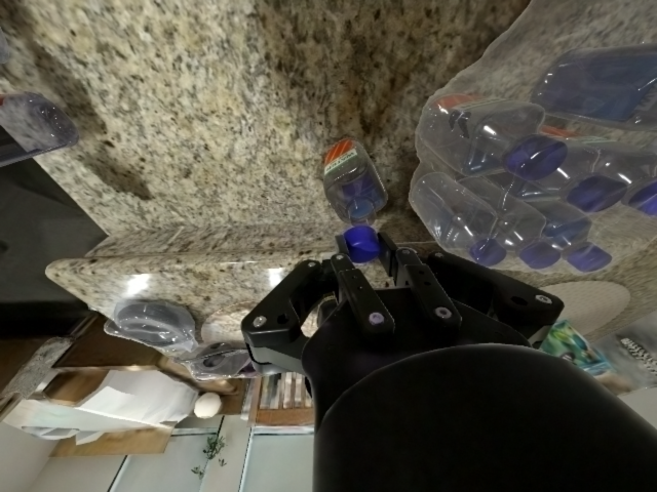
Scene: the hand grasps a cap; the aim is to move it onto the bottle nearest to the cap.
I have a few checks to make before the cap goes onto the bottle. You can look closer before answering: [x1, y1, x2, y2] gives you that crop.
[310, 170, 420, 280]
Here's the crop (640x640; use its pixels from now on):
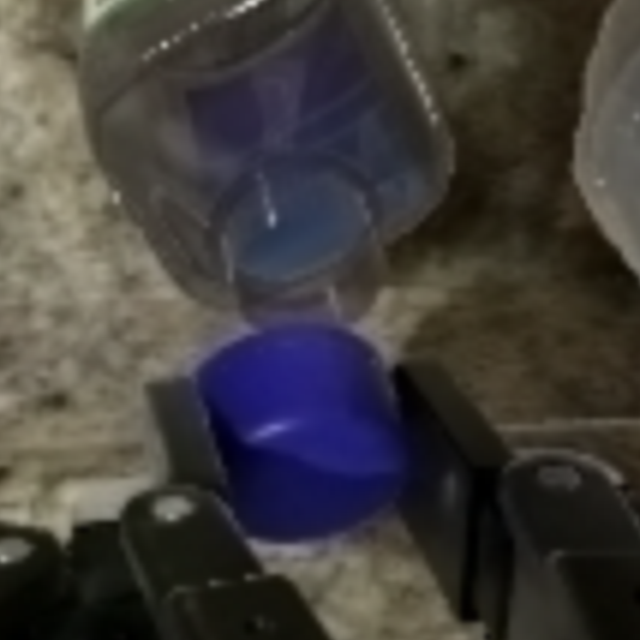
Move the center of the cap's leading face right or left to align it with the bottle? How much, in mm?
Right, 8 mm
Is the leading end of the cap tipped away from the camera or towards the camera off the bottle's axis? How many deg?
Towards, 10°
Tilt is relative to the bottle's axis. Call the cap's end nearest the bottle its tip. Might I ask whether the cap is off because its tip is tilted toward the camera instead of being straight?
Yes
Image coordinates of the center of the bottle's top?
[308, 279]
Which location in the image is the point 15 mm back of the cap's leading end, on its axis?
[302, 474]
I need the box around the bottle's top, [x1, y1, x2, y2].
[232, 212, 386, 342]
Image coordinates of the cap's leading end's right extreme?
[387, 369]
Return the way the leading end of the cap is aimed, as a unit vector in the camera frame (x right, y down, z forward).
[-0.07, -0.77, 0.63]
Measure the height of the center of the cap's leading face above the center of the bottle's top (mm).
27 mm
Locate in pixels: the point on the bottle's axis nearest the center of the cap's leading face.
[337, 379]
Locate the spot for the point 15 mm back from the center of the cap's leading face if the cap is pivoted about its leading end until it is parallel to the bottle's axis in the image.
[300, 462]
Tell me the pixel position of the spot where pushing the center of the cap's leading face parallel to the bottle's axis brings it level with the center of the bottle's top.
[261, 294]
